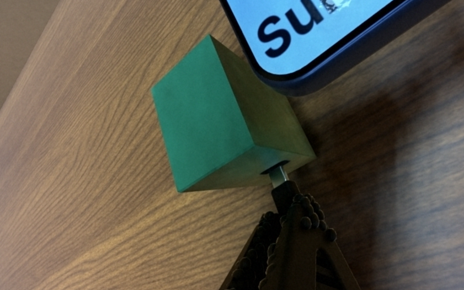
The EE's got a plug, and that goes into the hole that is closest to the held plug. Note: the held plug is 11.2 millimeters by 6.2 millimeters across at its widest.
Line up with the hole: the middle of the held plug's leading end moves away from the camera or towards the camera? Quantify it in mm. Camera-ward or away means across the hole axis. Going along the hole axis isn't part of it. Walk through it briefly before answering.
Leading end at (275, 169), hole at (275, 167)
Gap along the axis ≈ 0.6 mm
Pushed straight in, it lands at (274, 167)
Its miss has a component of 0.2 px away from the camera
Scale that way ≈ 0.53 px/mm
Offset = 0.2 / 0.53 = 0.4 mm
Answer: towards, 0.4 mm
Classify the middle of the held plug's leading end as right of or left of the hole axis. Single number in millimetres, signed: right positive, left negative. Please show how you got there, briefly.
Leading end at (275, 169), hole at (275, 167)
Gap along the axis ≈ 0.6 mm
Pushed straight in, it lands at (274, 167)
Its miss has a component of 0.4 px left
Scale that way ≈ 2.31 px/mm
Offset = 0.4 / 2.31 = 0.2 mm
Answer: -0.2
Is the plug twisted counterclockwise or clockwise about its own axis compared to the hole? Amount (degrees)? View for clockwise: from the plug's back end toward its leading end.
counterclockwise, 11°
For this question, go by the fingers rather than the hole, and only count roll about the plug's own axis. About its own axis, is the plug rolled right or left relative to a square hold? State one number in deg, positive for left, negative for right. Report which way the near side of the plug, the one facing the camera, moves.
-1
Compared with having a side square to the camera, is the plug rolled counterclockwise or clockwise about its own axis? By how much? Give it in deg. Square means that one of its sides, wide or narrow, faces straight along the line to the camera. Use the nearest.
counterclockwise, 36°
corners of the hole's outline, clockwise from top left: (258, 174), (283, 160), (290, 161), (267, 174)
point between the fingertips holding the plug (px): (288, 221)
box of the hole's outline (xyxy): [258, 160, 290, 174]
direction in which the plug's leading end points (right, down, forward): [-0.37, -0.83, 0.42]
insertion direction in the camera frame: [-0.39, -0.86, 0.32]
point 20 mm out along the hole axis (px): (294, 212)
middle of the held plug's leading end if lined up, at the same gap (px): (275, 168)
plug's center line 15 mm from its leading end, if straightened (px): (289, 201)
